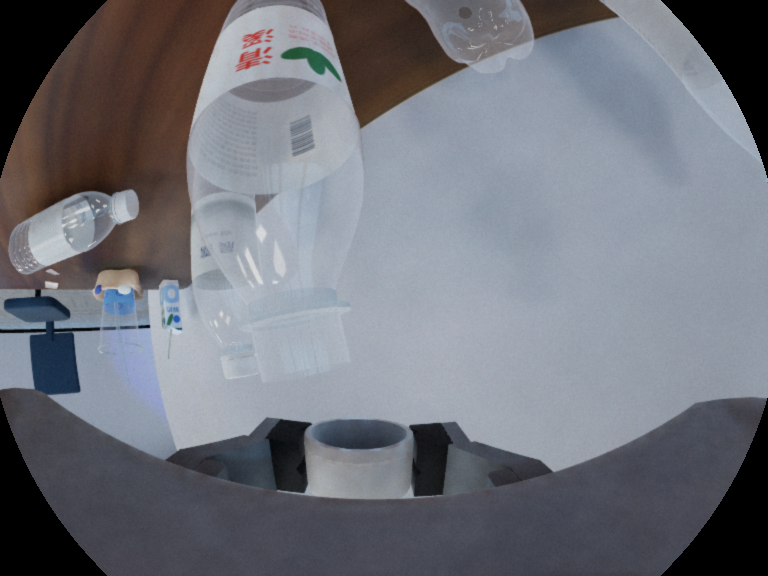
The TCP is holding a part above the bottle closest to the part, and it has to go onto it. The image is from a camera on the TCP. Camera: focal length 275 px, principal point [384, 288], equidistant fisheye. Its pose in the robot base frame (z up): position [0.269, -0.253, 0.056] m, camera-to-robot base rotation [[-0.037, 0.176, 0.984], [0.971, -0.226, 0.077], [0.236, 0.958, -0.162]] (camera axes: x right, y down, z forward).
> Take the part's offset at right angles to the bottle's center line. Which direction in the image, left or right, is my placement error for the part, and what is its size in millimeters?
Right, 10.0 mm
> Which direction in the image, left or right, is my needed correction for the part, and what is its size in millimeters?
Left, 10.0 mm
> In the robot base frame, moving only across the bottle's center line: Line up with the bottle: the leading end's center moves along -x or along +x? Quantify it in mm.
-x, 0.3 mm
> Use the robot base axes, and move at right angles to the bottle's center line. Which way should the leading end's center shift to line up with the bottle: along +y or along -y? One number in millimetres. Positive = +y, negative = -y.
-10.2
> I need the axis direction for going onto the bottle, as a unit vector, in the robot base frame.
[0.00, 0.00, -1.00]
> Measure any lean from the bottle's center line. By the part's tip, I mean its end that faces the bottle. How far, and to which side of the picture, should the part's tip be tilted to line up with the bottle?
14° to the left
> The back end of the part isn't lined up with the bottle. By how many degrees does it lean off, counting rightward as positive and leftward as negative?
-14°
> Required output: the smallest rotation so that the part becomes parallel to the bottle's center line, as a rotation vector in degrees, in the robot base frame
[-14, 1, 0]
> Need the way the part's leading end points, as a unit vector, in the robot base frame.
[0.02, 0.25, -0.97]
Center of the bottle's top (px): [295, 322]
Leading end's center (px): [358, 431]
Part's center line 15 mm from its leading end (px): [359, 476]
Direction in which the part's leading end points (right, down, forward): [0.01, -0.98, 0.20]
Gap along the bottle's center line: 34.8 mm
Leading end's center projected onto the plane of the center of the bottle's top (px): [329, 314]
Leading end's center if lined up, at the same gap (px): [324, 438]
